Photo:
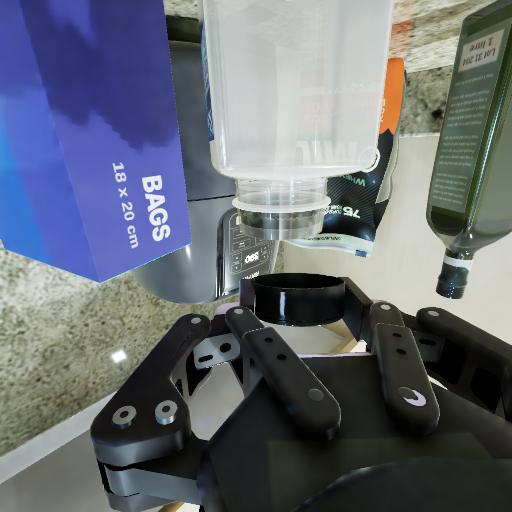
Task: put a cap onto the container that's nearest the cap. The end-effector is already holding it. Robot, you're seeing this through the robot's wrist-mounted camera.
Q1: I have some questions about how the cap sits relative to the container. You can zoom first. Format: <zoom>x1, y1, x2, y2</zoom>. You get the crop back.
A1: <zoom>190, 140, 420, 370</zoom>
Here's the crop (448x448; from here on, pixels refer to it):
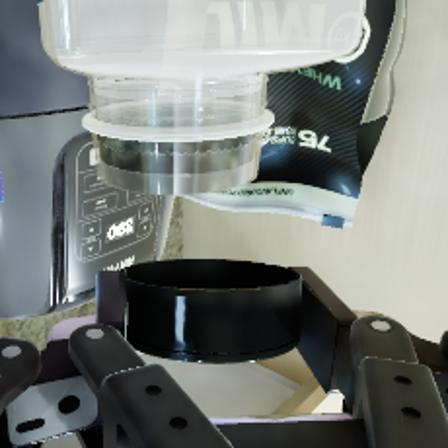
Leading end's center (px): (207, 271)
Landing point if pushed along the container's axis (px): (209, 183)
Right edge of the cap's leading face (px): (300, 273)
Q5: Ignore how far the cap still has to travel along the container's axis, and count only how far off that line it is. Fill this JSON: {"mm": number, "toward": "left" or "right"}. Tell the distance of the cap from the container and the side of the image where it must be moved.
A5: {"mm": 9.5, "toward": "left"}
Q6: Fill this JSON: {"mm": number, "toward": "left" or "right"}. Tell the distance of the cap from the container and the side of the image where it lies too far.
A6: {"mm": 9.5, "toward": "right"}
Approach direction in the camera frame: [-0.03, -0.93, -0.37]
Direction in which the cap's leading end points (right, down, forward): [-0.01, -1.00, -0.09]
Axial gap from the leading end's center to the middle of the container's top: 28.0 mm
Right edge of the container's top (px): (258, 170)
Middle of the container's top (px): (176, 170)
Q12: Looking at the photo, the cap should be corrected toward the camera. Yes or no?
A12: No
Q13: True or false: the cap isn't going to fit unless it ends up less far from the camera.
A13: False
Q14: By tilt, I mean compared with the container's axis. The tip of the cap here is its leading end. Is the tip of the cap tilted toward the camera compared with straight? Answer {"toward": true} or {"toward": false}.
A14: {"toward": false}
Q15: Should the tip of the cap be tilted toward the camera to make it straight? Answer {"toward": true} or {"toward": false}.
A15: {"toward": true}
